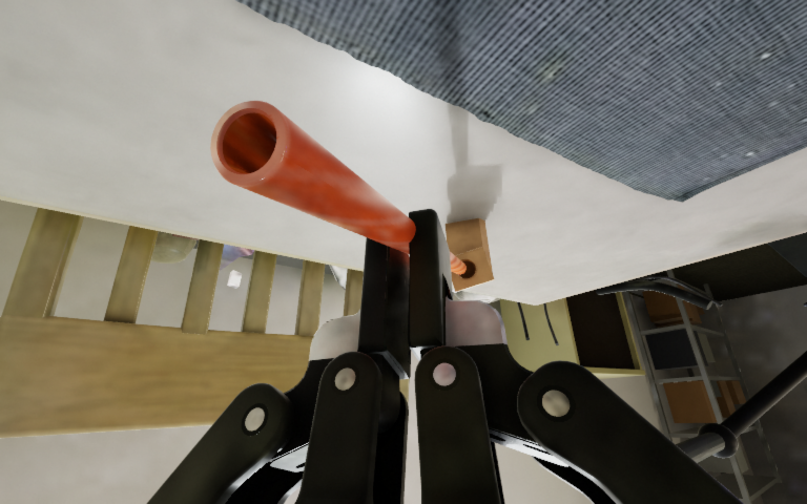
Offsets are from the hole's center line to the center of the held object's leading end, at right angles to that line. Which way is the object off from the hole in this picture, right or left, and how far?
Left, 4 mm
